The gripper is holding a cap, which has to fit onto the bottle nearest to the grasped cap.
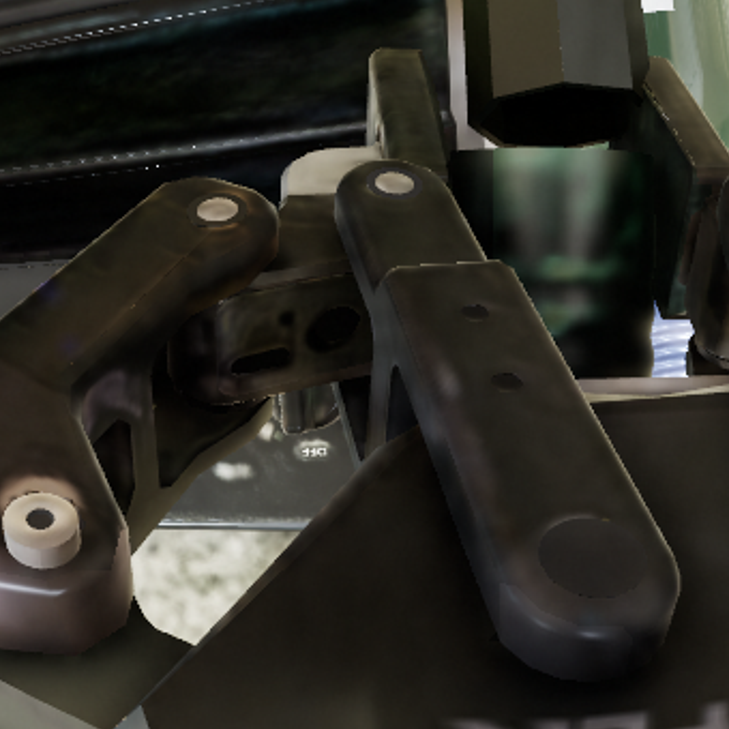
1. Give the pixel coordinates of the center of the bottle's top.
[561, 119]

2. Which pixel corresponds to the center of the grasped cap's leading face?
[537, 159]

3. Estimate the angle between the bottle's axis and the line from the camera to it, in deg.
68°

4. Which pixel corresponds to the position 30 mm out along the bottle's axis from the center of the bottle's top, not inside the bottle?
[574, 337]

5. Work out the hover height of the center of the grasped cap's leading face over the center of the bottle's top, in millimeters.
6.8 mm

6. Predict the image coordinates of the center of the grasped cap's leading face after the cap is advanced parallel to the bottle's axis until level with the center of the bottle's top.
[534, 111]

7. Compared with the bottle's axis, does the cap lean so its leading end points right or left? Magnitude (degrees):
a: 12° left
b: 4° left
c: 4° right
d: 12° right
c

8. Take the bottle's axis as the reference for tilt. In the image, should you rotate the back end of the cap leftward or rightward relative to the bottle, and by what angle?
Rightward, 4°

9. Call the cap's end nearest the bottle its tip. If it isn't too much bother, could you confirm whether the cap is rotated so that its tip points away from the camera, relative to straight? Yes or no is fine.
No

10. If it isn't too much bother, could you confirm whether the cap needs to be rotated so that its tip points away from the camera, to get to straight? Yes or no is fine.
Yes

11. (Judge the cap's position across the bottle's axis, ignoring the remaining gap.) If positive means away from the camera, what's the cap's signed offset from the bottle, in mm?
-3.8 mm

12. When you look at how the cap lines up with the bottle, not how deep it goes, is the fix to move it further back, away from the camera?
Yes
